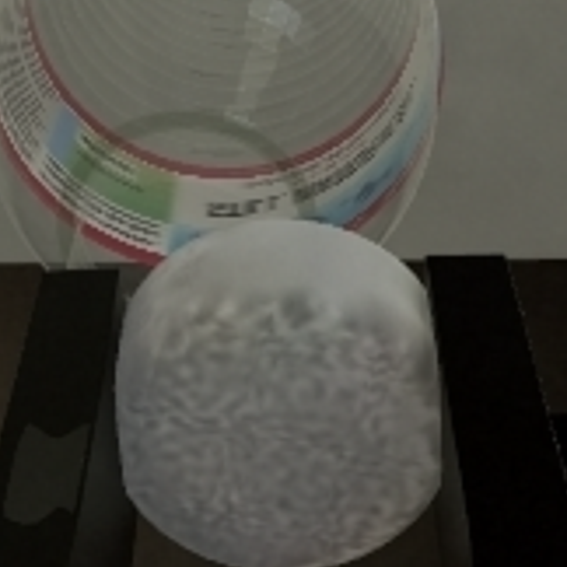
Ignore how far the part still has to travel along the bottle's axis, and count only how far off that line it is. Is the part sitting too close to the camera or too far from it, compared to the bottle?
Too close

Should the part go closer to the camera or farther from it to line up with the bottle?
Farther

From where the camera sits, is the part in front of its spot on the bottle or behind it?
in front

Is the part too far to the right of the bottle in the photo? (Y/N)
Y

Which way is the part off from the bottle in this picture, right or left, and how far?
Right, 9.9 mm

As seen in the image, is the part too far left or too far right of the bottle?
Too far right
